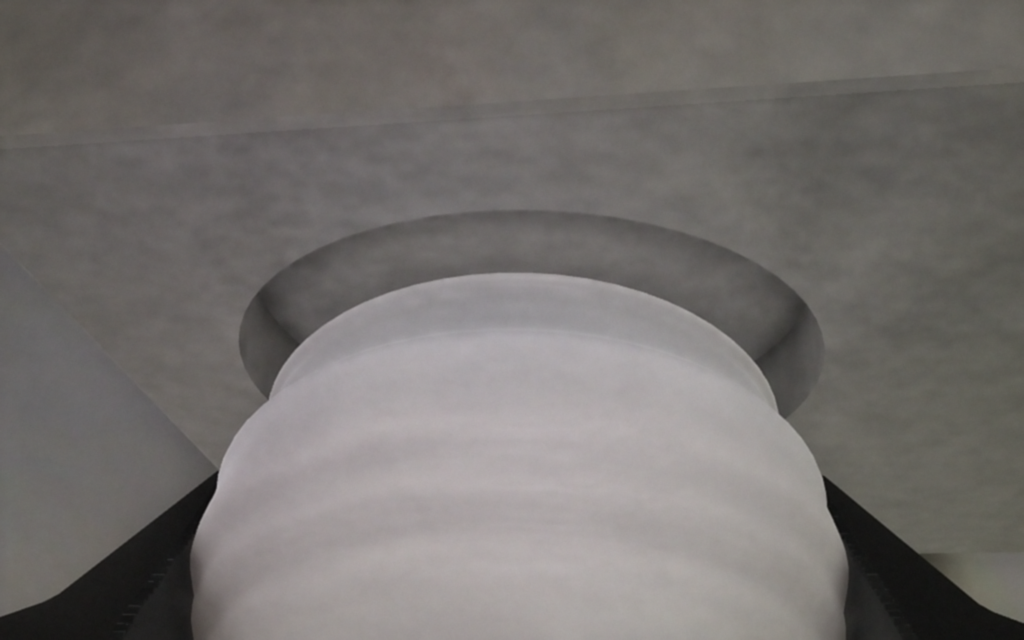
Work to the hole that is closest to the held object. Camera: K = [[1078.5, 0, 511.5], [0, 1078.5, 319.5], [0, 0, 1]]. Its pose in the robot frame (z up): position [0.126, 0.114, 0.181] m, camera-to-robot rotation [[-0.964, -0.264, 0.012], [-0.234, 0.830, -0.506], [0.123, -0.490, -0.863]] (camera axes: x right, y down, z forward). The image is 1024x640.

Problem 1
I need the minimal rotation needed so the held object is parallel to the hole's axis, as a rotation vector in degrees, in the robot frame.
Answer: [-11, -2, 1]
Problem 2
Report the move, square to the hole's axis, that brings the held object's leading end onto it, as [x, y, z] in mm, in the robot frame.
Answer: [-0.6, -0.1, 0.0]
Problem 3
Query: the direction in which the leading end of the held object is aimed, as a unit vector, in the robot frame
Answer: [0.18, -0.96, -0.20]
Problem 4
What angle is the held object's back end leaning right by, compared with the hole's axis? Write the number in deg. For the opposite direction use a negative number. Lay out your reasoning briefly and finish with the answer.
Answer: Leading end at (522, 441)
20 mm back along its center line: (518, 614)
If it were straight, that would be at (516, 629)
The difference has a component of 1.1 px right
At about 10.38 px/mm, that's 1.1 / 10.38 = 0.1 mm
Its back end leans asin(0.1 / 20) = 0° that way
Final answer: 0
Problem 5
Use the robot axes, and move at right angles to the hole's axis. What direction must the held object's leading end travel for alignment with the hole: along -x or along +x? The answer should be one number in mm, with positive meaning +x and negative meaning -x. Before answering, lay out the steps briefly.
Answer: Move right ≈ 0.6 mm, along [-0.97, -0.20, 0.12]
Move farther from the camera ≈ 0.1 mm, along [-0.12, -0.03, -0.99]
x: 0.6 × -0.97 + 0.1 × -0.12 = -0.6 mm
Final answer: -0.6
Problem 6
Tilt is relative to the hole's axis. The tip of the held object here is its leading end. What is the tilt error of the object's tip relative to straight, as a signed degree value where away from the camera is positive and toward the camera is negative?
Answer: +12°
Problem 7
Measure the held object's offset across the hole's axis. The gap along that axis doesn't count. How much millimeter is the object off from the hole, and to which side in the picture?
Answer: 0.6 mm to the left
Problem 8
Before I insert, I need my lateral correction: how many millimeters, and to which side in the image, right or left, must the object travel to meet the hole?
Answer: 0.6 mm, right
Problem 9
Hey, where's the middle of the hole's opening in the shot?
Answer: (529, 377)
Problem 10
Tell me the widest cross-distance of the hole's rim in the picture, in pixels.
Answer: 584 px
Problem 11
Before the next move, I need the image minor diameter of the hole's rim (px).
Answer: 270 px
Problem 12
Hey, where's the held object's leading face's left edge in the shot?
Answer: (271, 435)
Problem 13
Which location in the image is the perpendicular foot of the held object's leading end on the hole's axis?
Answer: (527, 441)
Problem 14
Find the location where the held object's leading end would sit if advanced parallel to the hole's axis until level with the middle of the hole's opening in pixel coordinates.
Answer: (523, 376)
